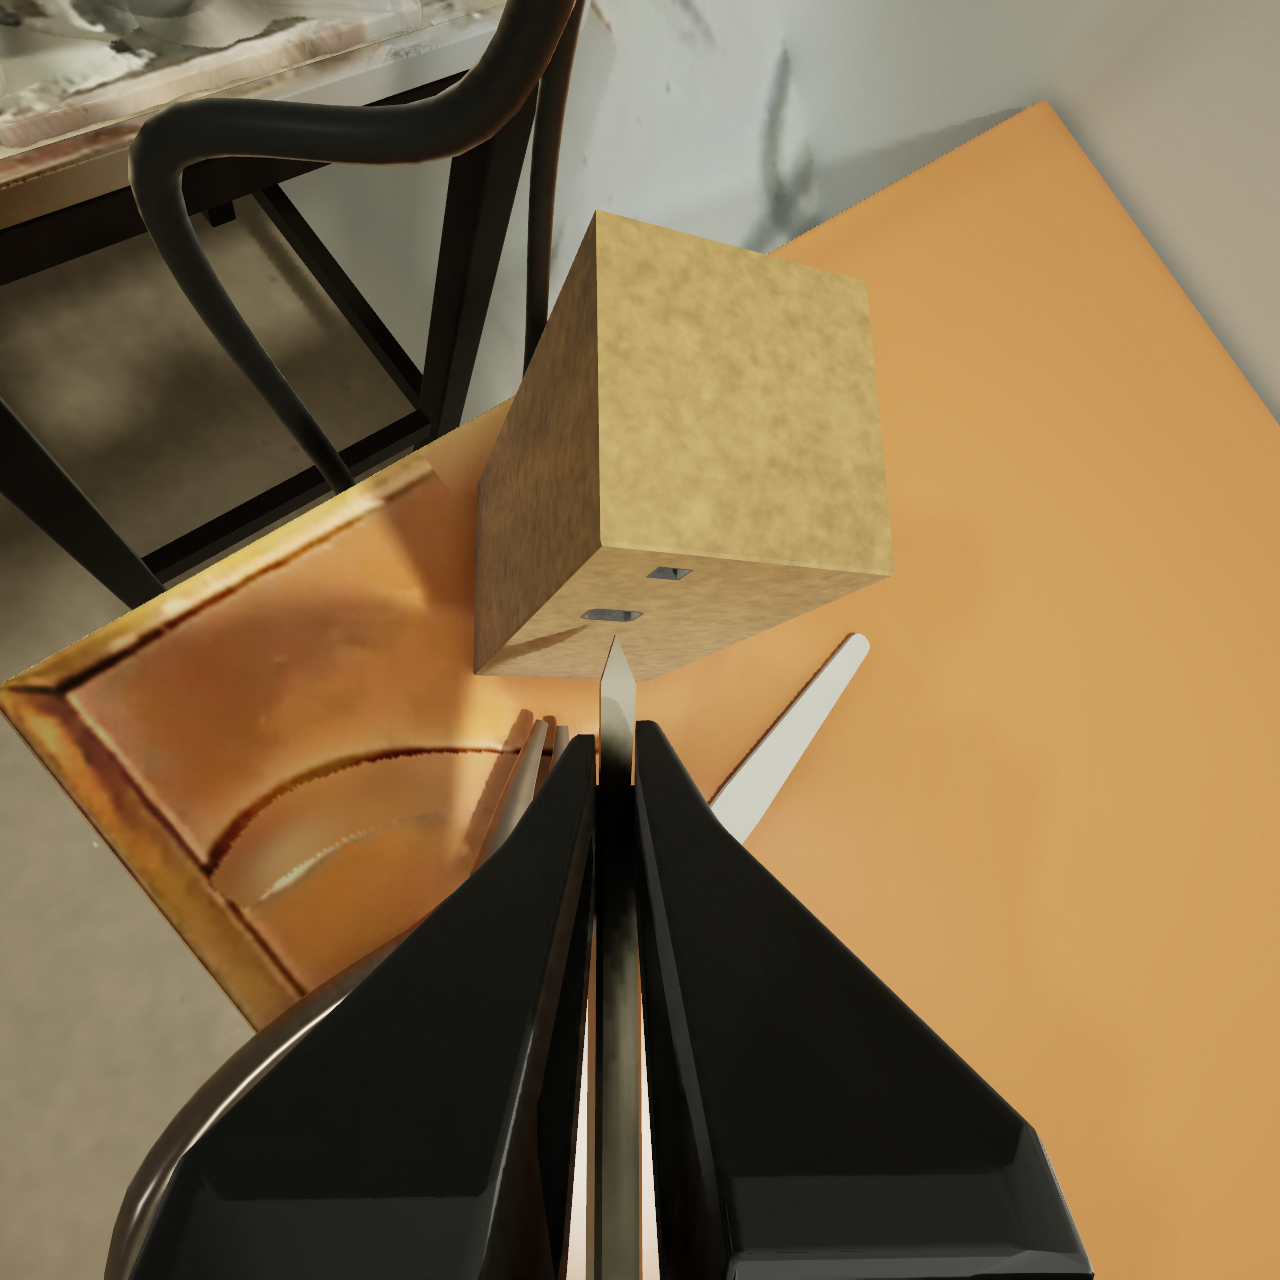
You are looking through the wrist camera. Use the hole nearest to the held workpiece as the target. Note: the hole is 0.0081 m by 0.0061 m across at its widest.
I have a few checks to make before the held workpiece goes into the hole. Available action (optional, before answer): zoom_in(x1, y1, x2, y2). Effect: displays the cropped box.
zoom_in(490, 590, 780, 880)
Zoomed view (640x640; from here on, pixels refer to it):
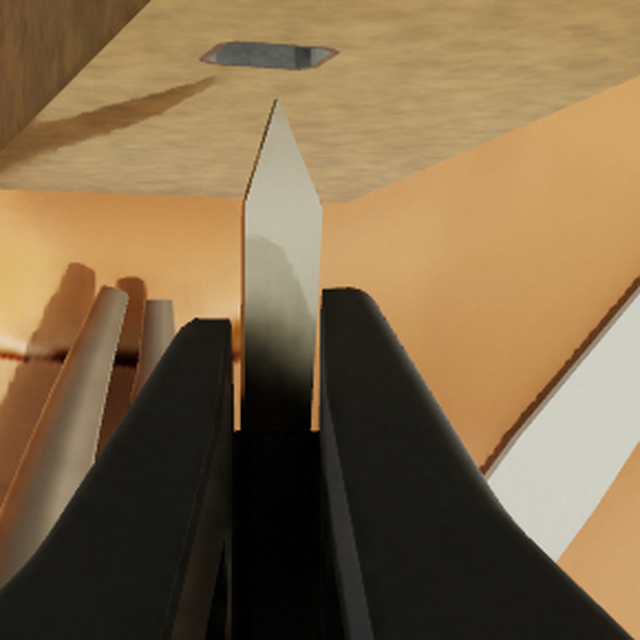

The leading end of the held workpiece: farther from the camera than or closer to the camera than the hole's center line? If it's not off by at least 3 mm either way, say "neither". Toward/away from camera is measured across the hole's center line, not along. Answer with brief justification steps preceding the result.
Leading end at (277, 98), hole at (269, 56)
Gap along the axis ≈ 3.2 mm
Pushed straight in, it lands at (276, 56)
Its miss has a component of 0.2 px farther from the camera
Scale that way ≈ 3.35 px/mm
Offset = 0.2 / 3.35 = 0.1 mm
Final answer: neither

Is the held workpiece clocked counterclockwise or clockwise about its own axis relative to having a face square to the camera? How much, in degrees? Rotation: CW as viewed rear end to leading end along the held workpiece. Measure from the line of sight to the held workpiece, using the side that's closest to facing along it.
21° clockwise

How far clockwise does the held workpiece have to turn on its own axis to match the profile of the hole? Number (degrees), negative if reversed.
-2

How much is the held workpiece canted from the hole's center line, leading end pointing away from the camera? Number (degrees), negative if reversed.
0

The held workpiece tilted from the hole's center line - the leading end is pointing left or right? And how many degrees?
1° right

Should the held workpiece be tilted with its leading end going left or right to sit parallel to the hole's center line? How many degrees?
1° left
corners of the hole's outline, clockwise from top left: (203, 62), (229, 42), (335, 49), (306, 69)
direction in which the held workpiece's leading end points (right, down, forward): [0.00, -0.97, 0.22]
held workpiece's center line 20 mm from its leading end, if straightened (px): (282, 374)
